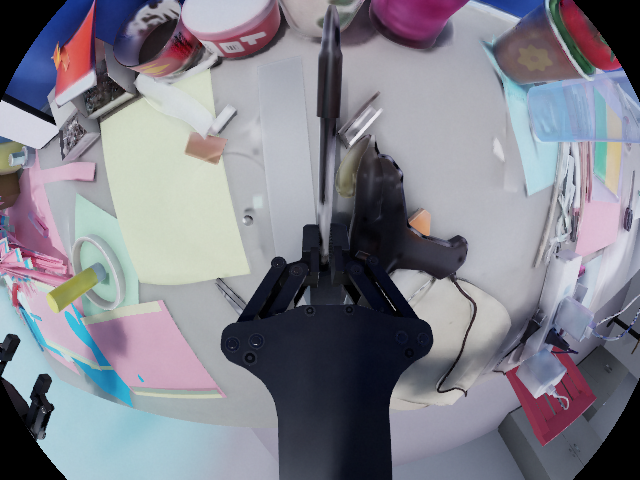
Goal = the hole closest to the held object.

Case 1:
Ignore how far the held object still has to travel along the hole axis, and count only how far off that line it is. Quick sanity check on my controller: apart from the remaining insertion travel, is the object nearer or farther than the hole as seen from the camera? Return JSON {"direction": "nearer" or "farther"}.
{"direction": "nearer"}
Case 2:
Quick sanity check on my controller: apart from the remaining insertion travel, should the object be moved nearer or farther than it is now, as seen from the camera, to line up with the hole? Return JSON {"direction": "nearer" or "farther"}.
{"direction": "farther"}
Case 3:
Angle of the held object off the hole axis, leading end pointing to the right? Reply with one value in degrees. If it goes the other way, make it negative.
0
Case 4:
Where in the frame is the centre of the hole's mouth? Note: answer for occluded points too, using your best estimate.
(323, 266)
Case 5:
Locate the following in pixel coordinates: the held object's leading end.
(322, 261)
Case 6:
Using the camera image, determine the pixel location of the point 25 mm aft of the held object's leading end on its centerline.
(323, 229)
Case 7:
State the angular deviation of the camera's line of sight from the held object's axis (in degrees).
47
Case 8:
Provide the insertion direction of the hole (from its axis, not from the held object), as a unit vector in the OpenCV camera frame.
[-0.02, 0.79, 0.62]
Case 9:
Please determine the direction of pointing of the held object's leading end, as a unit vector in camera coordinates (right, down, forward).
[-0.02, 0.79, 0.61]
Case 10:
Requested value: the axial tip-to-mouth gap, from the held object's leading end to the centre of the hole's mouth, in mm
7.6
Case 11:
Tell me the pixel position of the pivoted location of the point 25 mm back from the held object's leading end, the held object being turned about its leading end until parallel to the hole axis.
(323, 229)
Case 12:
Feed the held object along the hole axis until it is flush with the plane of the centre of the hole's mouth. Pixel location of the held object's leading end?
(322, 270)
